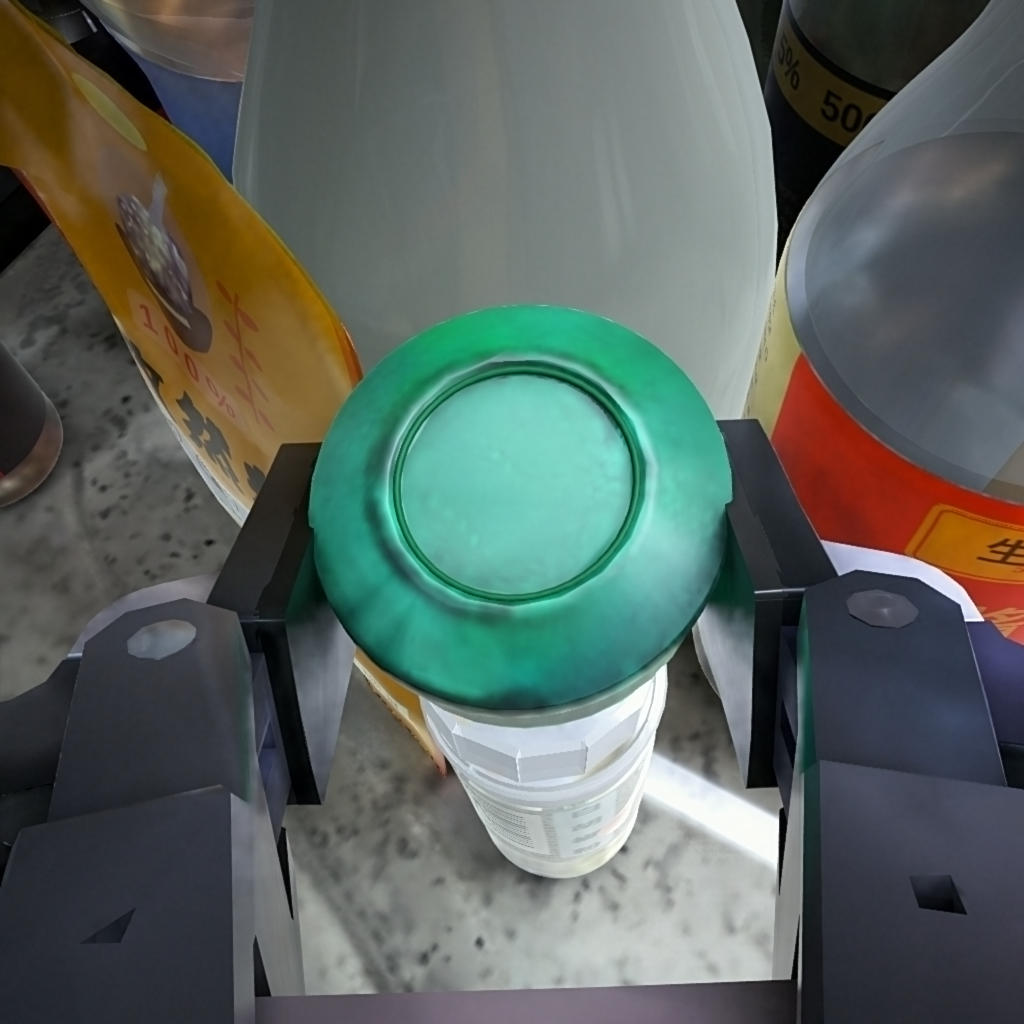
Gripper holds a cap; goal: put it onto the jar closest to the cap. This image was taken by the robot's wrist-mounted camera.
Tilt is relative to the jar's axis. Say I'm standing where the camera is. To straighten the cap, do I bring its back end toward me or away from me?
Away
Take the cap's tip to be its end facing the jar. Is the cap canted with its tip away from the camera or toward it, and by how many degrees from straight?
Tip away from the camera, 7°
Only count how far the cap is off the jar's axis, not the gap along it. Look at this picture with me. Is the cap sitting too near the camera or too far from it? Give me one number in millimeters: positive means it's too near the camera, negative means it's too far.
+1.8 mm
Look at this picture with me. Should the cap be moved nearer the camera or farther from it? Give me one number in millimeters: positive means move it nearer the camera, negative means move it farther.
-1.8 mm
